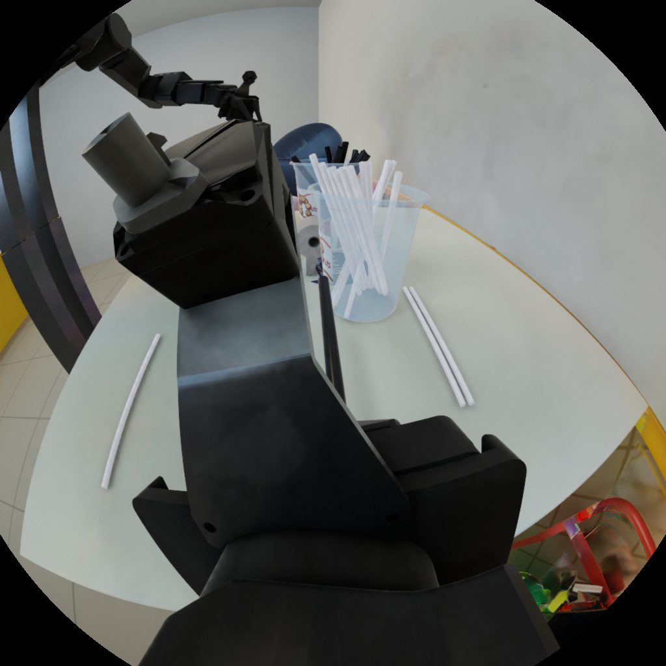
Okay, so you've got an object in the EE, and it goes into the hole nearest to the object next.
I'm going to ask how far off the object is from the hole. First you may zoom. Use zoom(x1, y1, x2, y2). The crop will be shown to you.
zoom(270, 220, 370, 320)
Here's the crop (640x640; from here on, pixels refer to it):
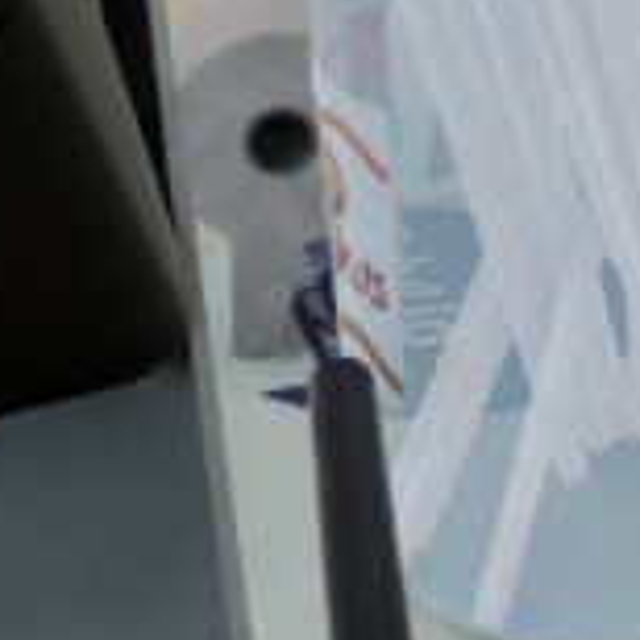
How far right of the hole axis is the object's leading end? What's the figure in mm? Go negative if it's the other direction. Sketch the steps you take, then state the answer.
Leading end at (341, 386), hole at (280, 142)
Gap along the axis ≈ 112.8 mm
Pushed straight in, it lands at (307, 140)
Its miss has a component of 26.3 px right
Scale that way ≈ 4.48 px/mm
Offset = 26.3 / 4.48 = 5.9 mm
=> 5.9
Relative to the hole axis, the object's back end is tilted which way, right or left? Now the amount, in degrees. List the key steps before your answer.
Leading end at (341, 386)
50 mm back along its center line: (361, 557)
If it were straight, that would be at (366, 558)
The difference has a component of 5.0 px left
At about 6.98 px/mm, that's 5.0 / 6.98 = 0.7 mm
Its back end leans asin(0.7 / 50) = 1° that way, so its leading end points right
=> left, 1°
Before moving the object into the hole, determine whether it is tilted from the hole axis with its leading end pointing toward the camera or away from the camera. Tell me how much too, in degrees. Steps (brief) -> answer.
Leading end at (341, 386)
50 mm back along its center line: (361, 557)
If it were straight, that would be at (366, 558)
The difference has a component of 1.5 px toward the camera
At about 5.65 px/mm, that's 1.5 / 5.65 = 0.3 mm
Its back end leans asin(0.3 / 50) = 0° that way
=> 0°
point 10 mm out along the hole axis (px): (282, 158)
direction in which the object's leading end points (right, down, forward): [-0.08, -0.65, 0.75]
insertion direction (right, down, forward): [-0.10, -0.65, 0.75]
